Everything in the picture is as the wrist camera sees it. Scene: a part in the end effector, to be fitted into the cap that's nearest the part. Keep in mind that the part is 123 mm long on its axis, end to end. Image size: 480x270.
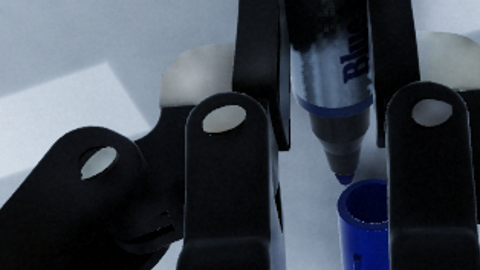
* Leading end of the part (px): [345, 184]
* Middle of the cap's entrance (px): [374, 202]
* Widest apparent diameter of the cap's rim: 57 px
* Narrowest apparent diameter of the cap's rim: 40 px
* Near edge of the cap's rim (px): [375, 223]
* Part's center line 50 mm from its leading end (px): [330, 15]
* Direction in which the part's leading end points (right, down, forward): [0.06, 0.72, 0.69]
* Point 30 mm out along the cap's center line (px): [370, 103]
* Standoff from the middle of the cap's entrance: 9.3 mm
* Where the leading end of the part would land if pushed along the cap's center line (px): [347, 213]
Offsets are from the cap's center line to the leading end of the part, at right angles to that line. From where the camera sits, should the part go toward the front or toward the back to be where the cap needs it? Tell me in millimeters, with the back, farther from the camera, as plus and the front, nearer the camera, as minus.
+3.0 mm
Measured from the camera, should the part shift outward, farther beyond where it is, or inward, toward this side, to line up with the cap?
Outward
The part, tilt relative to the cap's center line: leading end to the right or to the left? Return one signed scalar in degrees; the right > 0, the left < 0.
+1
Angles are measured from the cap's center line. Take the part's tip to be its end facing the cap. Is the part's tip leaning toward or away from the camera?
It's leaning away from the camera.
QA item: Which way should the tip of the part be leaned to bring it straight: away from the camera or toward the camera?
The tip should be leaned 8° toward the camera.
